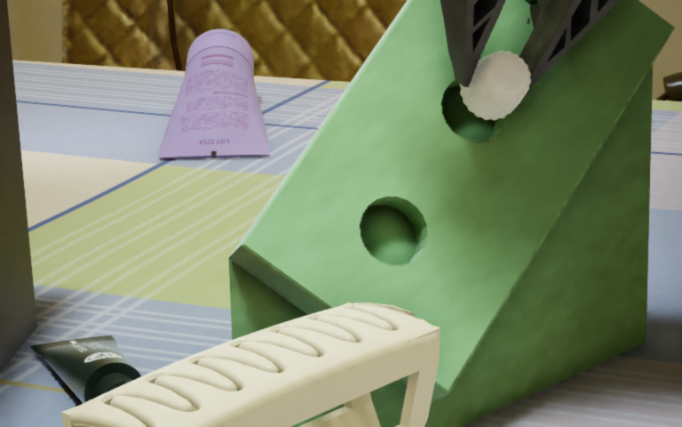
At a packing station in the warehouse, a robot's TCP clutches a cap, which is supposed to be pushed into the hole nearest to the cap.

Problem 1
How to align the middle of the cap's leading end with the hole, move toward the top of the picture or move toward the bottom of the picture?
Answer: down
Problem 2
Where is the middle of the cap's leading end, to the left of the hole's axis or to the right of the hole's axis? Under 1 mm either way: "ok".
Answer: ok
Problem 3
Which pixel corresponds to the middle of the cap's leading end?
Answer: x=488, y=90
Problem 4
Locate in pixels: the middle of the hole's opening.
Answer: x=474, y=108
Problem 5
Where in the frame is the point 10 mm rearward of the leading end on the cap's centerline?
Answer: x=503, y=78
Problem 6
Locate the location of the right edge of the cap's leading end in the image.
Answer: x=518, y=93
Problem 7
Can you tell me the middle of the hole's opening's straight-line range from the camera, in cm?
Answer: 47.8 cm
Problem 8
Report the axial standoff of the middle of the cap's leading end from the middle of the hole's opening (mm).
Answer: 10 mm
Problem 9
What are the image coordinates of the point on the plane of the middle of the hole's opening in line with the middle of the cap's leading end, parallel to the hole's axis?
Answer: x=475, y=102
